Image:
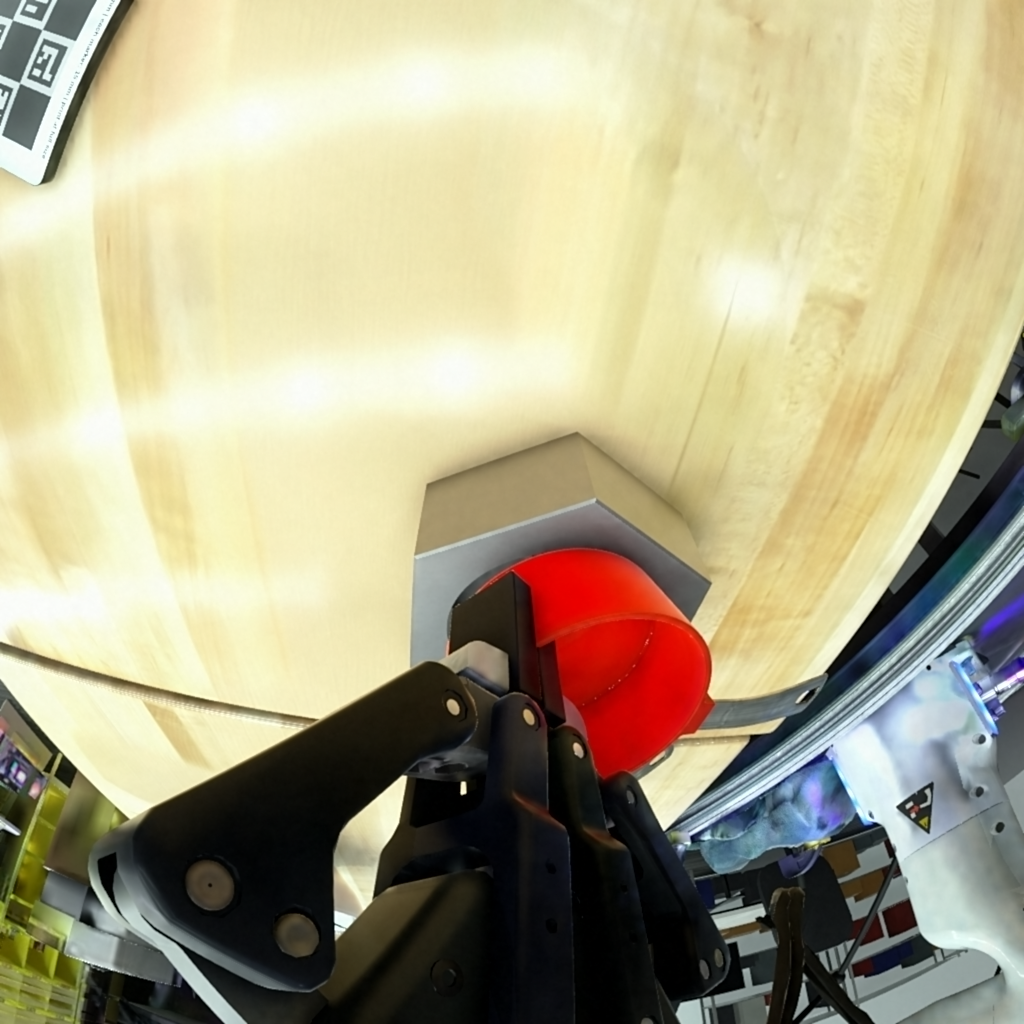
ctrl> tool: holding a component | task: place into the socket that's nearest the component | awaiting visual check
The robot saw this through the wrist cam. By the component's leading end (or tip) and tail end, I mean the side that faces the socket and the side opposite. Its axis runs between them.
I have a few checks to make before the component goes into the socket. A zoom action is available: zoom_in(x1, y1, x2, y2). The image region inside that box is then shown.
zoom_in(350, 410, 760, 820)
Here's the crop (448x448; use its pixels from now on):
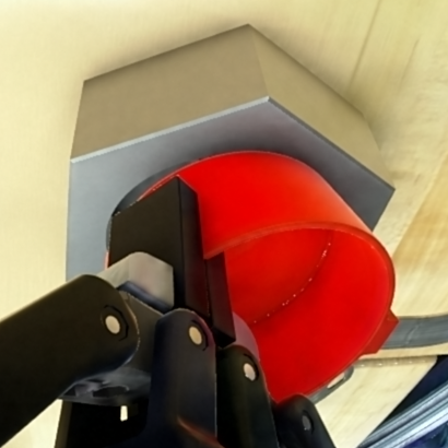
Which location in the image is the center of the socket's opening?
(223, 243)
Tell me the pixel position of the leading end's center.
(224, 251)
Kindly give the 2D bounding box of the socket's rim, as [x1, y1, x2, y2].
[105, 155, 337, 308]
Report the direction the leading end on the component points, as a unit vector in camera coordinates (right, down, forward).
[-0.24, -0.44, 0.86]
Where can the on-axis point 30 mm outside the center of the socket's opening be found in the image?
(232, 324)
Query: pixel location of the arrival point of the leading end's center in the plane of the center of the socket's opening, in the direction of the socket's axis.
(222, 228)
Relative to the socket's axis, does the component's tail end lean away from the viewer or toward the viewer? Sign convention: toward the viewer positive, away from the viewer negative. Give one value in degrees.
8
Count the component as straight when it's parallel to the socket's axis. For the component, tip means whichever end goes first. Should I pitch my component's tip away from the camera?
No.
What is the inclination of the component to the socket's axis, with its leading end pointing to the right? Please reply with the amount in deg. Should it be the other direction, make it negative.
-13
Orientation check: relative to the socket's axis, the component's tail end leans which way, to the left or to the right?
Right
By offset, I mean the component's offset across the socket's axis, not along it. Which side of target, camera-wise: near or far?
Near.
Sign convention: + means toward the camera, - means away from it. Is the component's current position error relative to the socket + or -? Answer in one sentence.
The error is +.
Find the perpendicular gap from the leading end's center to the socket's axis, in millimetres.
6.8 mm
